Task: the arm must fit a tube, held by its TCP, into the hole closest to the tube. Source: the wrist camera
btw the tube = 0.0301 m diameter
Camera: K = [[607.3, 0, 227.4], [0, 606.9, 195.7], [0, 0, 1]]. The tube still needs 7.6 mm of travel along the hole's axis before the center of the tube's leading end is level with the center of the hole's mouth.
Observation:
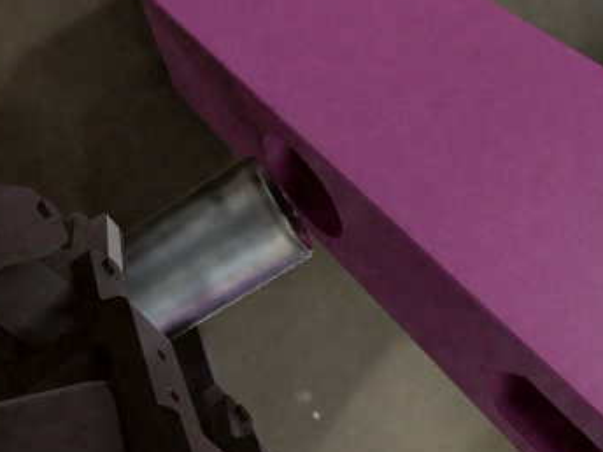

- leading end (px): (282,202)

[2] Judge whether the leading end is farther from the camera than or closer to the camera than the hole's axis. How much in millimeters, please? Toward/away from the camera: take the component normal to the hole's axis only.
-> closer, 4.3 mm
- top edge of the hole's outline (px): (264,136)
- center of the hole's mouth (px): (301,187)
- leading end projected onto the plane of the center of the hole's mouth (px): (306,185)

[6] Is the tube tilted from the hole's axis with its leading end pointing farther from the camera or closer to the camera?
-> closer
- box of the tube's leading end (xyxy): [249, 152, 314, 254]
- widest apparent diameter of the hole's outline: 126 px
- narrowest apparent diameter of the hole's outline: 35 px
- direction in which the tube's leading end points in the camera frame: [0.83, -0.53, -0.20]
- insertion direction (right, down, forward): [0.80, -0.57, 0.17]
